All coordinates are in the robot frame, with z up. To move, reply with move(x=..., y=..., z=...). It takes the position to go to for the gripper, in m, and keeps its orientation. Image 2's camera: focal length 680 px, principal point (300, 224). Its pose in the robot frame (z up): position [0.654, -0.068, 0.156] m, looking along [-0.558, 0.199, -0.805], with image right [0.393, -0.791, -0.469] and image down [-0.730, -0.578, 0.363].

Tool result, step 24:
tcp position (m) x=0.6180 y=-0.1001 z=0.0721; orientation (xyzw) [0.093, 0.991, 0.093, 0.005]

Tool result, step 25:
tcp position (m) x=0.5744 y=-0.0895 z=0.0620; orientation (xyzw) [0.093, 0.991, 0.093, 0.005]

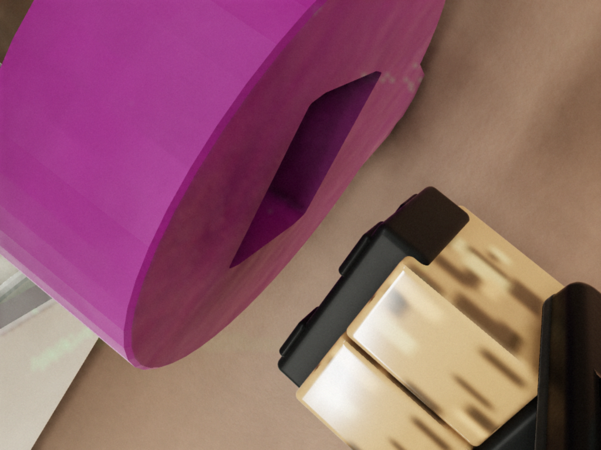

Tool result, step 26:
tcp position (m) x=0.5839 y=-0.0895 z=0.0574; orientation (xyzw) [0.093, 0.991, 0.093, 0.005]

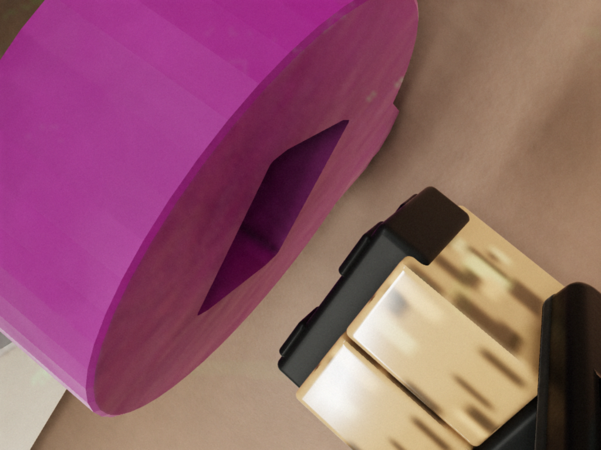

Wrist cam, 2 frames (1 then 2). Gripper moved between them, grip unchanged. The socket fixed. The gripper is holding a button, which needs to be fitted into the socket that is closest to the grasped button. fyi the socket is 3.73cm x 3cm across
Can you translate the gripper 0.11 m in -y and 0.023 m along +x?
move(x=0.6069, y=-0.1995, z=0.0574)

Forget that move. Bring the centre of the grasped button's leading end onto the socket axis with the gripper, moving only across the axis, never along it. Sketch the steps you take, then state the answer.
Now at x=0.5839 y=-0.0895 z=0.0574
Move by x=-0.0015 y=0.0000 z=-0.0026
x: 0.5839 - 0.0015 = 0.5824
y: -0.0895 + 0.0000 = -0.0895
z: 0.0574 - 0.0026 = 0.0548
So: move(x=0.5824, y=-0.0895, z=0.0548)

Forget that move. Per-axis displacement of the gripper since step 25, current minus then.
x=0.0095 y=0.0000 z=-0.0046
